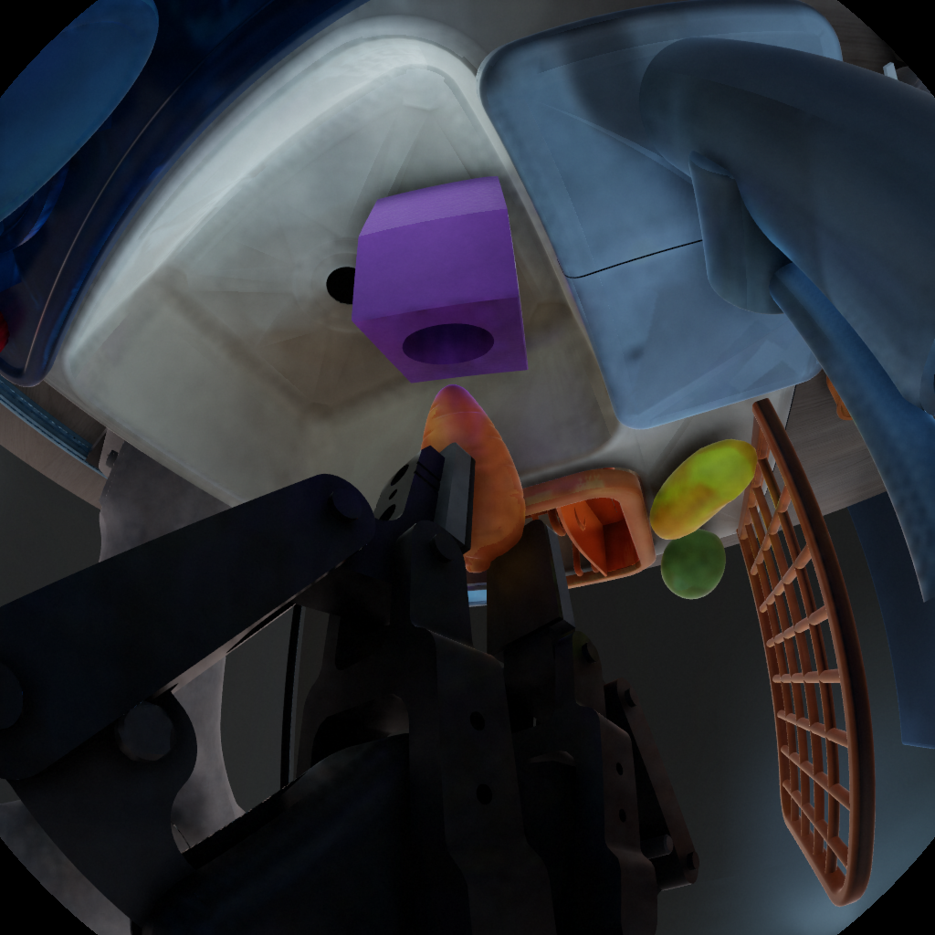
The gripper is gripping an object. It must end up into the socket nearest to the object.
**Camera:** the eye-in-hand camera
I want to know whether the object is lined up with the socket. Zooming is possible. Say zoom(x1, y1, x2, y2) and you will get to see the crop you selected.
zoom(230, 240, 630, 640)
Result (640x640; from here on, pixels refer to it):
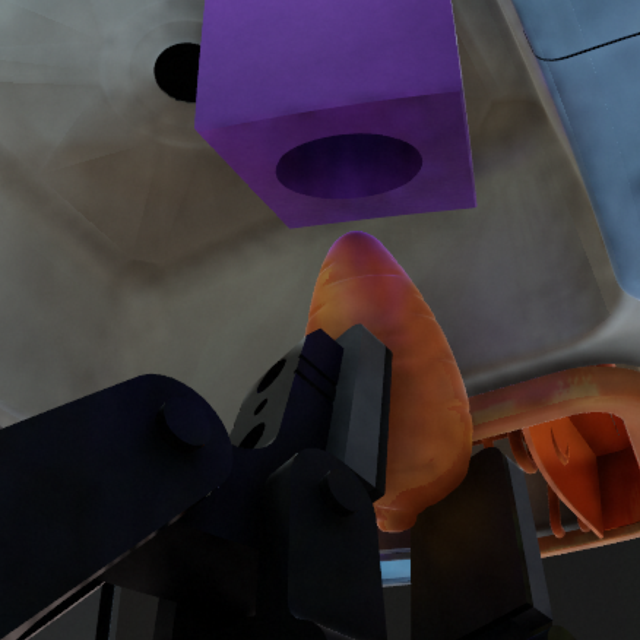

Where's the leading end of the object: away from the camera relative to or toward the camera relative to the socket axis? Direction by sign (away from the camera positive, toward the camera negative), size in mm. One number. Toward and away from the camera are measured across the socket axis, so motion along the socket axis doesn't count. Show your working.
Leading end at (355, 234), socket at (349, 169)
Gap along the axis ≈ 6.4 mm
Pushed straight in, it lands at (354, 205)
Its miss has a component of 36.5 px away from the camera
Scale that way ≈ 2.07 px/mm
Offset = 36.5 / 2.07 = 17.6 mm
Answer: 17.6

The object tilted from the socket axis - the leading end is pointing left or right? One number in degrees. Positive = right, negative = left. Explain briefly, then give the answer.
Leading end at (355, 234)
50 mm back along its center line: (394, 482)
If it were straight, that would be at (367, 485)
The difference has a component of 26.4 px right
At about 5.37 px/mm, that's 26.4 / 5.37 = 4.9 mm
Its back end leans asin(4.9 / 50) = 6° that way, so its leading end points left
Answer: -6

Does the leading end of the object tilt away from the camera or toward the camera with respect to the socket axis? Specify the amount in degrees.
7° away

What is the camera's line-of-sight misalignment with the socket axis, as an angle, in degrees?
64

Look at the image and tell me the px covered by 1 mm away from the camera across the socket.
2.4

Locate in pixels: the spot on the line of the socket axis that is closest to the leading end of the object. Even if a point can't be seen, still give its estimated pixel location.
(350, 201)
